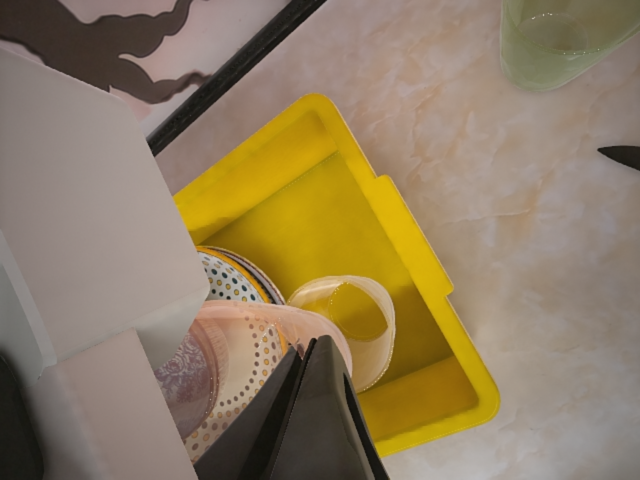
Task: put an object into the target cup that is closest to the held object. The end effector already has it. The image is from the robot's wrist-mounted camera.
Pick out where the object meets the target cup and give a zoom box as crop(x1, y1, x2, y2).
crop(110, 140, 450, 480)
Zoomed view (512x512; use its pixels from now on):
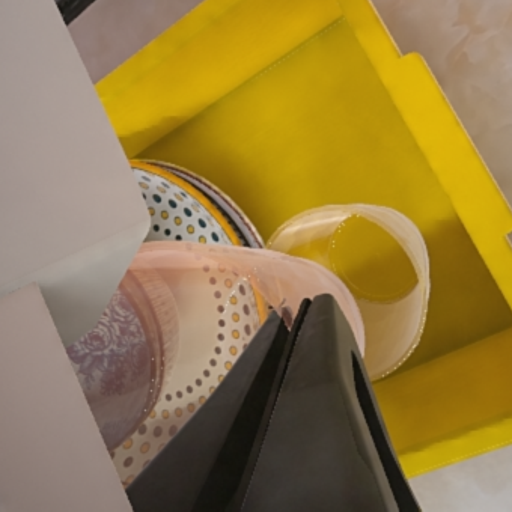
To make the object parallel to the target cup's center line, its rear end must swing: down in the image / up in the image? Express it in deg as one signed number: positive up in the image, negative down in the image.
-7.7
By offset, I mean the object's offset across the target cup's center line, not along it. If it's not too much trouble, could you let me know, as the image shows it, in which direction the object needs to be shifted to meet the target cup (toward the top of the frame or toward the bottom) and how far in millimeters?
Toward the top of the frame, 5 mm
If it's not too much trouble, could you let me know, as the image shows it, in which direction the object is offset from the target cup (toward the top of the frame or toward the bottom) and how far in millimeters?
Toward the bottom of the frame, 5 mm
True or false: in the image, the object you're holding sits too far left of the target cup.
True
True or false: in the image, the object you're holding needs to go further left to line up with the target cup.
False
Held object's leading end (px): (290, 334)
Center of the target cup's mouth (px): (335, 295)
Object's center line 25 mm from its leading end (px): (266, 349)
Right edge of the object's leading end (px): (365, 343)
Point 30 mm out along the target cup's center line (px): (314, 316)
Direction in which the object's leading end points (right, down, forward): [0.31, 0.11, 0.95]
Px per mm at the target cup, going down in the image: 2.1
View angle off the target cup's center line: 23.9°
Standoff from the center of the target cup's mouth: 39 mm
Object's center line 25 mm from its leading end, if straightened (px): (264, 358)
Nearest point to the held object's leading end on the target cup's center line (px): (307, 323)
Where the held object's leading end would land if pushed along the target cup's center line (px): (321, 305)
